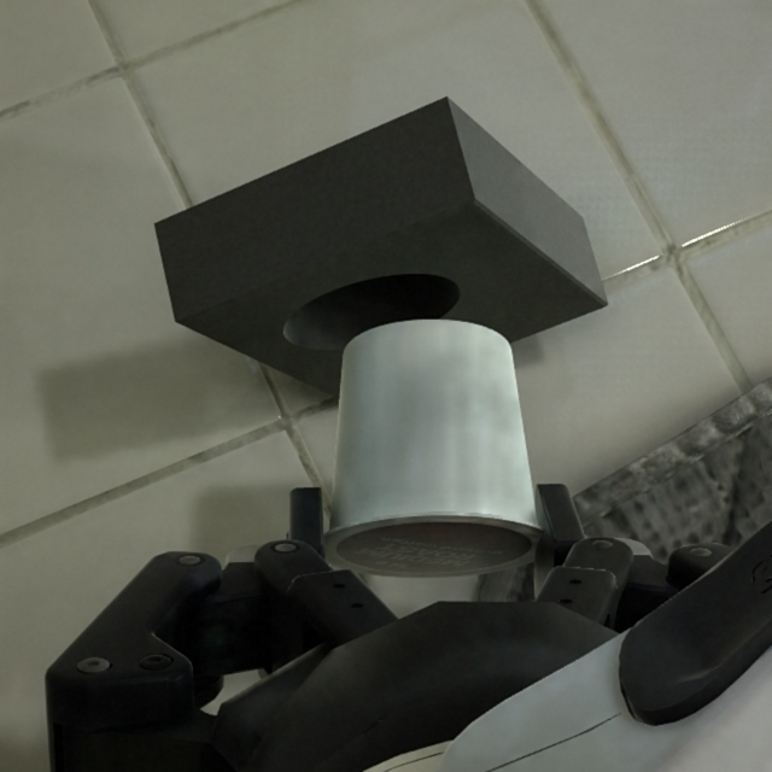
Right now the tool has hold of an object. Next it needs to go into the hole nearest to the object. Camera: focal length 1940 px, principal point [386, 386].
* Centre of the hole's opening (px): [372, 313]
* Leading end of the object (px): [427, 347]
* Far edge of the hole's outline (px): [380, 343]
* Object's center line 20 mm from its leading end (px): [429, 435]
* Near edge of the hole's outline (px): [362, 280]
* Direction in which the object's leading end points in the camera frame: [-0.02, -0.94, 0.34]
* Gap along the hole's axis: 17.4 mm
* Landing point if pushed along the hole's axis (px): [408, 275]
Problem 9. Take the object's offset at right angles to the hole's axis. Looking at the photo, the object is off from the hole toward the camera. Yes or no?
Yes
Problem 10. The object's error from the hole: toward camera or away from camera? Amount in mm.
Toward camera, 16.7 mm.
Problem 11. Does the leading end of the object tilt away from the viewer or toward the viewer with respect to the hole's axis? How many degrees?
2° away
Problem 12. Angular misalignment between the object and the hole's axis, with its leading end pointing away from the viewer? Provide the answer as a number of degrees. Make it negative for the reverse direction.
2
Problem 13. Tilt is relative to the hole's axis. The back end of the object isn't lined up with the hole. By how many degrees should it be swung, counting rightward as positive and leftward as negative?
+12°
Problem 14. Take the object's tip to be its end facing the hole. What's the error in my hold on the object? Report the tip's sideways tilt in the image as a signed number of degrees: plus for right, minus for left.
12°
